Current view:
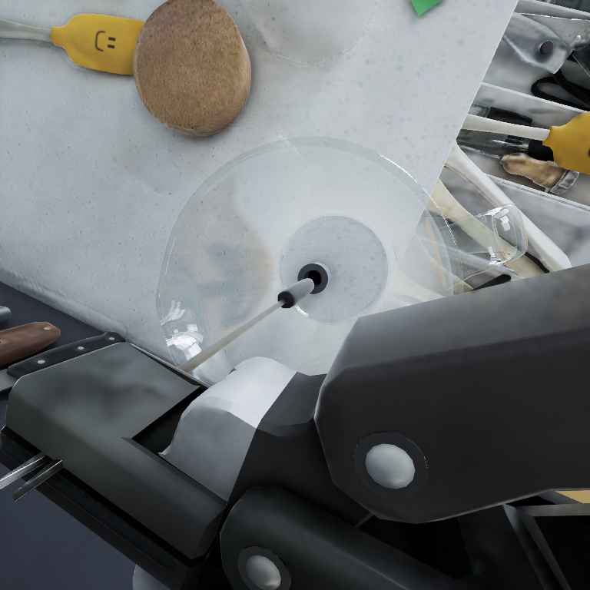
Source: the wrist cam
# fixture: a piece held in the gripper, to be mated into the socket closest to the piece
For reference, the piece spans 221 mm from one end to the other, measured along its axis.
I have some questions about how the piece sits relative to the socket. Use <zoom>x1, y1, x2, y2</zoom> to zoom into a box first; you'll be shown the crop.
<zoom>250, 240, 350, 340</zoom>
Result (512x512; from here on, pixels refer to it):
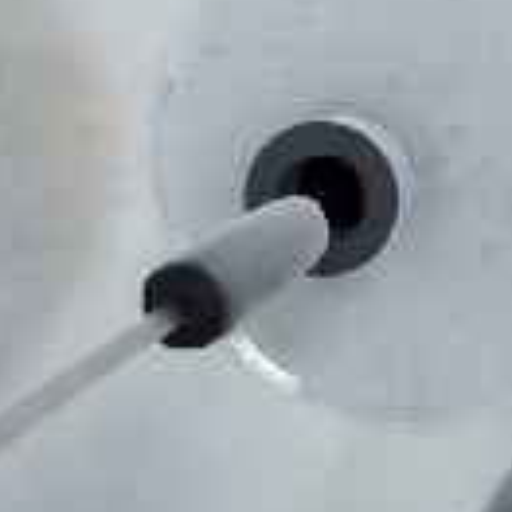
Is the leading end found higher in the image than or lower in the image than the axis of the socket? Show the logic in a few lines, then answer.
Leading end at (294, 230), socket at (320, 199)
Gap along the axis ≈ 27.8 mm
Pushed straight in, it lands at (317, 214)
Its miss has a component of 15.1 px down in the image
Scale that way ≈ 5.31 px/mm
Offset = 15.1 / 5.31 = 2.8 mm
So: lower
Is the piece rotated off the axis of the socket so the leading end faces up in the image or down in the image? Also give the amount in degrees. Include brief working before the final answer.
Leading end at (294, 230)
50 mm back along its center line: (232, 273)
If it were straight, that would be at (237, 269)
The difference has a component of 3.7 px down in the image
At about 7.27 px/mm, that's 3.7 / 7.27 = 0.5 mm
Its back end leans asin(0.5 / 50) = 1° that way, so its leading end points up in the image
So: 1° up
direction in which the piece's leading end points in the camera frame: [0.21, -0.15, 0.97]
